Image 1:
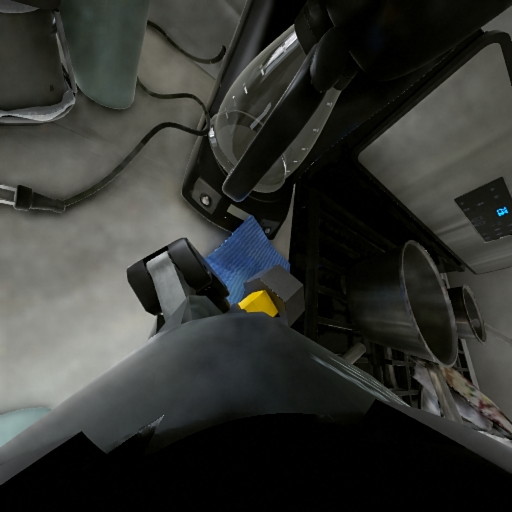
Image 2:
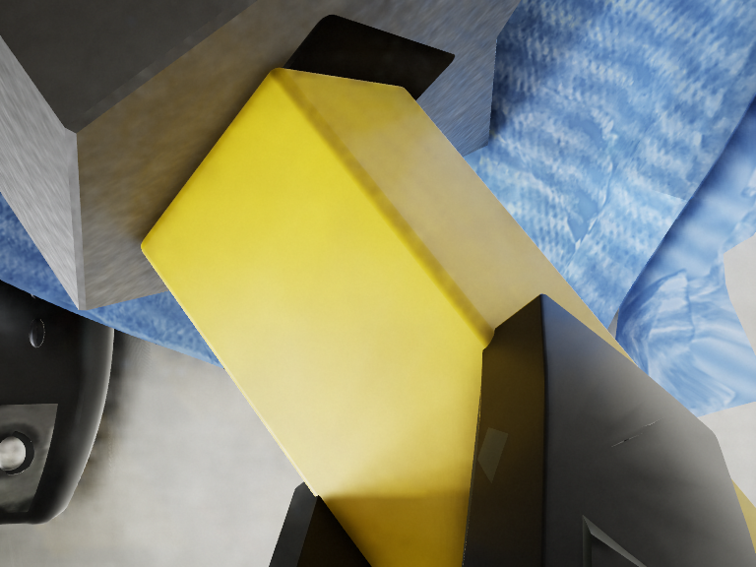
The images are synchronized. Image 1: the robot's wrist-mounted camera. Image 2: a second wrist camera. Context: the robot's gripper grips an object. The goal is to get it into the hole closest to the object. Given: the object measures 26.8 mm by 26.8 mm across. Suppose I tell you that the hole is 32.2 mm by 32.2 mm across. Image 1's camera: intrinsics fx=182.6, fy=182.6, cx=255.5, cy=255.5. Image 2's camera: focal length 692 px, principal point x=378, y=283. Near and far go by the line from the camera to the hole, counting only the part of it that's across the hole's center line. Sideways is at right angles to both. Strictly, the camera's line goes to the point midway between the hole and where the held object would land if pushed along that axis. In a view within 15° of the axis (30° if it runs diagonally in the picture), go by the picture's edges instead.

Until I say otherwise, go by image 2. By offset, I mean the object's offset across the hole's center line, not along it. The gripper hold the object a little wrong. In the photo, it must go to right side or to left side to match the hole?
Right side
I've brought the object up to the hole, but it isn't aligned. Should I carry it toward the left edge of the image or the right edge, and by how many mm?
The right edge, 5.0 mm
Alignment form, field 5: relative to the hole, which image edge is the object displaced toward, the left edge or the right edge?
Left edge
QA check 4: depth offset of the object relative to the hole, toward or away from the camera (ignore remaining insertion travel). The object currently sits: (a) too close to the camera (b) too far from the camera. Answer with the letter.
a
